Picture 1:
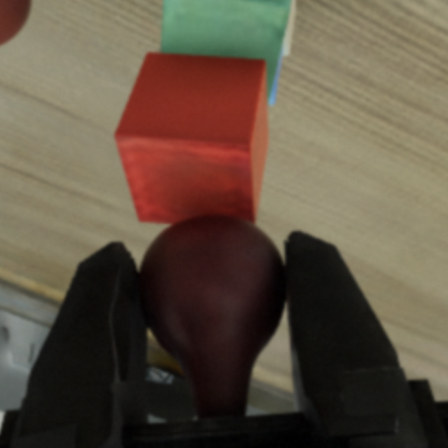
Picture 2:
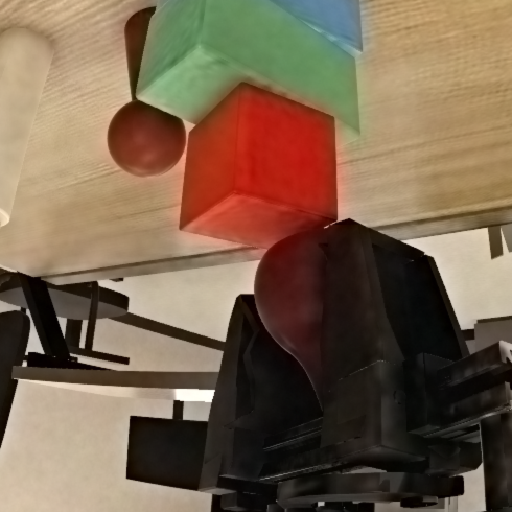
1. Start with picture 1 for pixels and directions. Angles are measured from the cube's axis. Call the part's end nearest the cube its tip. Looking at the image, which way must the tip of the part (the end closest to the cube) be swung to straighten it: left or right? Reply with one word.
right
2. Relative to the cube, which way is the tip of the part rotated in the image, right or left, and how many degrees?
Left, 13 degrees
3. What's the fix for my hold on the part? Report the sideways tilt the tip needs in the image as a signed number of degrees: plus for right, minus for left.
13°
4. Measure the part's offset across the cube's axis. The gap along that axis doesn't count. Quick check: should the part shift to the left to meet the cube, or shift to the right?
It should shift to the left.
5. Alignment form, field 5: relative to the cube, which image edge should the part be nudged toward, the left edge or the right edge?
Left edge
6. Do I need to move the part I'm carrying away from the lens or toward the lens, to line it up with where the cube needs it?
I need to move it toward the lens.
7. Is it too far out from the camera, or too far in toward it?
Too far out from the camera, 13.2 mm.
